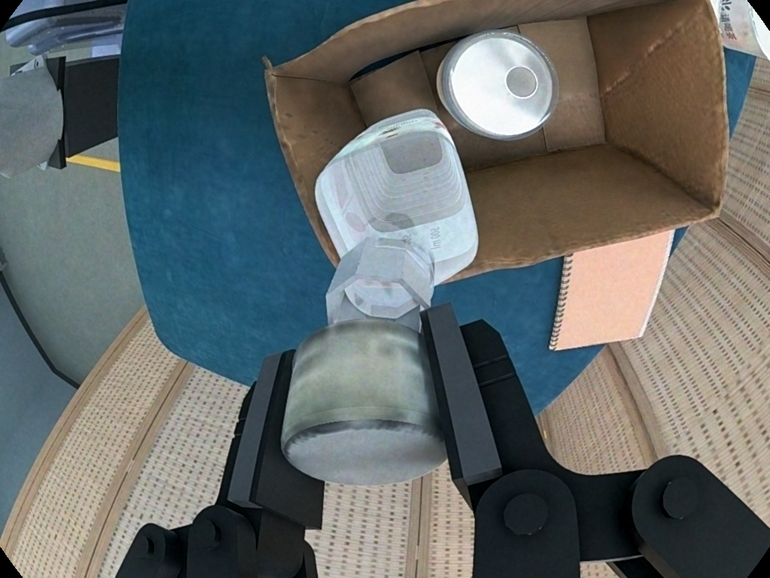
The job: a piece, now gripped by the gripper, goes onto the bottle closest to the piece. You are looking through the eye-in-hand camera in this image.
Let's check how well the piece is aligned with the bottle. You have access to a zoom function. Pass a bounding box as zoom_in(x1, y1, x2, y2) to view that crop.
zoom_in(230, 210, 560, 540)
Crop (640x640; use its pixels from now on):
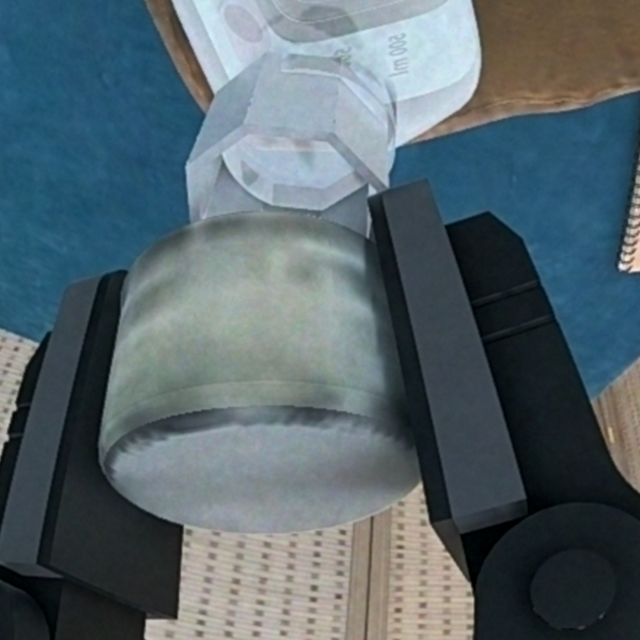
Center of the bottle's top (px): [284, 208]
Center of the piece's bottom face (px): [264, 315]
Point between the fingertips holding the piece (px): [269, 324]
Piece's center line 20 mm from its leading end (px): [266, 477]
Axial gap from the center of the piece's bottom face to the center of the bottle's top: 14 mm
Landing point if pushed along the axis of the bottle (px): [278, 233]
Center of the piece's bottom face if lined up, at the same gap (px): [269, 290]
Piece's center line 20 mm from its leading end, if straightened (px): [235, 475]
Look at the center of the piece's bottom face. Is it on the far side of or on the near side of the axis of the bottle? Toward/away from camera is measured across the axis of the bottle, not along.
Far side
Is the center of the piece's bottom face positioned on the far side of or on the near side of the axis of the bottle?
Far side
